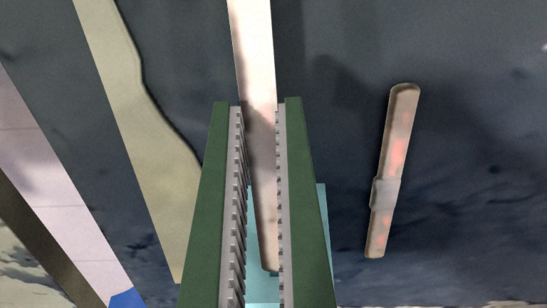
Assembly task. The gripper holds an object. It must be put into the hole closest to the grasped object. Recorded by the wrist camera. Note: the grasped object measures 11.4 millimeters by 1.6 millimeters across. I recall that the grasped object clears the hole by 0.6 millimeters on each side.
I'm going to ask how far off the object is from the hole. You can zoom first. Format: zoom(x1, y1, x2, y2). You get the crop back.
zoom(240, 200, 340, 300)
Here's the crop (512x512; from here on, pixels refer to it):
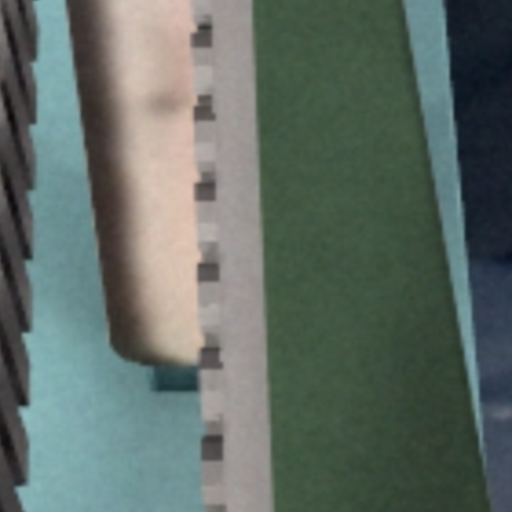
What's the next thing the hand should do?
Tilt the object's tail end 11° nearer to the camera, pivoting on its leading end. Twist it 3° clockwise, as seen from its tail end. Move the object 3.2 mm to the right and 0.6 mm nearer to the camera. Then push it straight in.
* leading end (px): (183, 361)
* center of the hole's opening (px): (225, 375)
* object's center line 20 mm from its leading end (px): (166, 185)
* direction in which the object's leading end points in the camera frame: [0.07, 0.81, 0.58]
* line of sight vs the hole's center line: 29°
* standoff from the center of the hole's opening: 1.8 mm
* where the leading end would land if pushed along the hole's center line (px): (185, 373)
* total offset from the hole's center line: 3.2 mm
